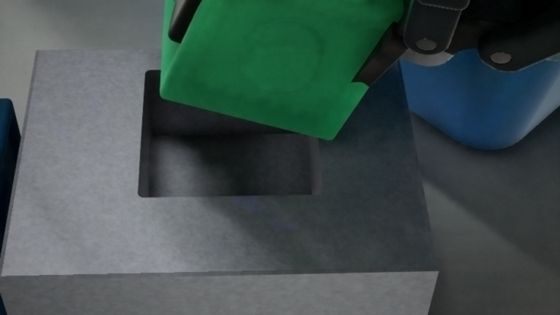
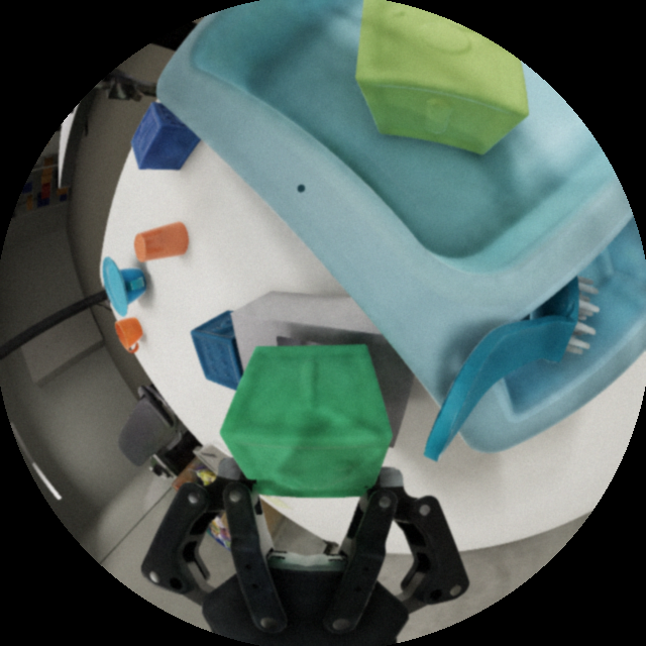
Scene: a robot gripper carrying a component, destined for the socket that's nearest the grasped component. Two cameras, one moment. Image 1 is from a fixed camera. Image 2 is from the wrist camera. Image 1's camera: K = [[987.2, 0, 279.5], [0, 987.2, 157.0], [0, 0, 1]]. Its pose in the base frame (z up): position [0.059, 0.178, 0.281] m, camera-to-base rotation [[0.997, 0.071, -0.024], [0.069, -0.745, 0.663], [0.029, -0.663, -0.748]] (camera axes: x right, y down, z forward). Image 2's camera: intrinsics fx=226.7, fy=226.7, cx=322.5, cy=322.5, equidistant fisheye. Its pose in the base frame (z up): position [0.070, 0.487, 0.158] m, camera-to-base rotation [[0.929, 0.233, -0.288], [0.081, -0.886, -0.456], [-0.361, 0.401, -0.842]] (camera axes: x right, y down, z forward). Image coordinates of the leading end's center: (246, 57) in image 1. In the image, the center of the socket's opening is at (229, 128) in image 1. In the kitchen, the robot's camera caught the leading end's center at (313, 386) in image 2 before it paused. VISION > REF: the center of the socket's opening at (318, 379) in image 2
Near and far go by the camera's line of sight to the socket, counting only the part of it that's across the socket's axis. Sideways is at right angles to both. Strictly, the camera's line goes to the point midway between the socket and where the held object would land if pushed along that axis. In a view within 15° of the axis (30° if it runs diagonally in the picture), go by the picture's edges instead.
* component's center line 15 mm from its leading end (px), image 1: (264, 23)
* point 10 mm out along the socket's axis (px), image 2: (312, 389)
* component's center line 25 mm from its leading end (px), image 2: (311, 422)
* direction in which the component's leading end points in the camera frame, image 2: [0.00, -0.45, 0.89]
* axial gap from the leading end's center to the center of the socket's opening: 19.5 mm
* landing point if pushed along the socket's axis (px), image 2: (325, 366)
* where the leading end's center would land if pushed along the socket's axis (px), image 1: (246, 102)
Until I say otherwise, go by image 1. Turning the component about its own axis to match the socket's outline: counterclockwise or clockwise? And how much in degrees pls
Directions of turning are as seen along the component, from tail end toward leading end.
0 degrees
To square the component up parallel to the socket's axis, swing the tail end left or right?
left
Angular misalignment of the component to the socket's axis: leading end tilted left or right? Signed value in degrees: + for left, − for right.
21
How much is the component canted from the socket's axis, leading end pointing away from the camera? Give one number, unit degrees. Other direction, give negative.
2
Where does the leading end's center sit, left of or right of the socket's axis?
right
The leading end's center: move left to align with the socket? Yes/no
yes
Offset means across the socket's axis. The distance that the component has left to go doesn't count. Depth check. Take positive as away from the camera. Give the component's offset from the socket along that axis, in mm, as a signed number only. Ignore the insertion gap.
+11.9
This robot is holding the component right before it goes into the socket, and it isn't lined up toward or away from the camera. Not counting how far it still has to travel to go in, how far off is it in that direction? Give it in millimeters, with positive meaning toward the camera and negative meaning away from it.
-11.9 mm
